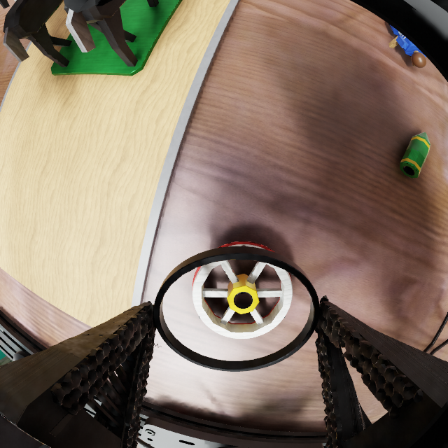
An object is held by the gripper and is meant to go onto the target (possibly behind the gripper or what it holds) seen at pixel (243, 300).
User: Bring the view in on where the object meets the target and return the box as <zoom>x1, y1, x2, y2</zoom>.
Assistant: <zoom>150, 140, 390, 380</zoom>
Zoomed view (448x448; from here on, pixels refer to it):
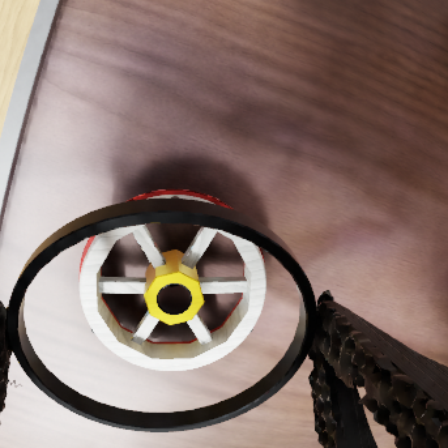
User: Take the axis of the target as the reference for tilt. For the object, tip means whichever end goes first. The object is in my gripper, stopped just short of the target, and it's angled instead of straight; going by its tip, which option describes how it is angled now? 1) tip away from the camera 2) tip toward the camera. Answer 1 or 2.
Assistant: 2
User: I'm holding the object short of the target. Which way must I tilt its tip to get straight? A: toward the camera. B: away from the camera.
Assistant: B
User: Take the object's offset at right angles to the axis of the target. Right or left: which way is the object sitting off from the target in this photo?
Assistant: left
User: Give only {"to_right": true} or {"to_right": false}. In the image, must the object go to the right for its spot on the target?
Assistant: {"to_right": true}
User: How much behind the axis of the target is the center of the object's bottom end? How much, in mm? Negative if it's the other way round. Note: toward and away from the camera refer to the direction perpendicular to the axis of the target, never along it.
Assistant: -10
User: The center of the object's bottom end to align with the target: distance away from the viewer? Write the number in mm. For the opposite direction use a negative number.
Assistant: 10
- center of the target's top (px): (174, 299)
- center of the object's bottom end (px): (162, 332)
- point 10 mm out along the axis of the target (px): (175, 313)
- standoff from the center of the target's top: 40 mm
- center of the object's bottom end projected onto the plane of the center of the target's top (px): (161, 273)
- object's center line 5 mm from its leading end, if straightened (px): (162, 342)
